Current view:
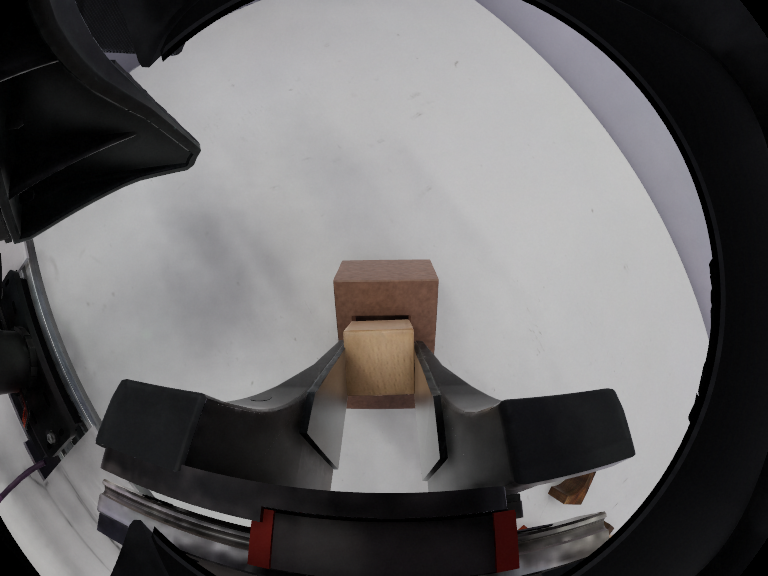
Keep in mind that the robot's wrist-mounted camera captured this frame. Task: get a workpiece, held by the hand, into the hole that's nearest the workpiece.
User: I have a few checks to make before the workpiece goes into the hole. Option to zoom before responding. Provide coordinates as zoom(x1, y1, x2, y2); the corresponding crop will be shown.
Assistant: zoom(300, 260, 470, 430)
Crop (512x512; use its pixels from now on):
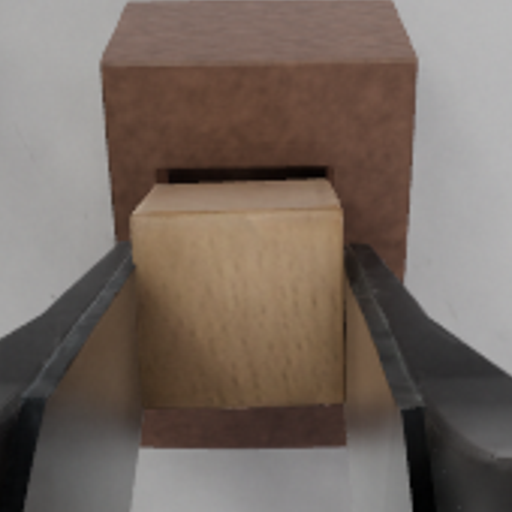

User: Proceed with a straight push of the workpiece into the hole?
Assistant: No. Tilt the workpiece's tail end 20° away from the camera, pivoting on its leading end. Shift the workpiece 2 mm away from the camera. Then guide it straight in.

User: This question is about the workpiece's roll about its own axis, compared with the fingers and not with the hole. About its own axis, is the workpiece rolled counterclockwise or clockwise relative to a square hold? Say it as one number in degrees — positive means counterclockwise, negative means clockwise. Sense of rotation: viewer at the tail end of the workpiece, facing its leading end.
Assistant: 1
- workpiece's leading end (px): (244, 266)
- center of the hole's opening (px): (246, 243)
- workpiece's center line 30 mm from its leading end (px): (239, 312)
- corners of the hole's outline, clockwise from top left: (154, 167), (334, 166), (330, 311), (165, 312)
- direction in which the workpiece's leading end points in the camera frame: [0.02, -0.04, 1.00]
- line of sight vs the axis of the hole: 31°
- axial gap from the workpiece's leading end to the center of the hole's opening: 11 mm
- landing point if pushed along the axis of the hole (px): (245, 234)
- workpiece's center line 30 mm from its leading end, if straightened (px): (241, 374)
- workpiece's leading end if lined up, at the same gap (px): (245, 275)
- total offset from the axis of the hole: 2 mm
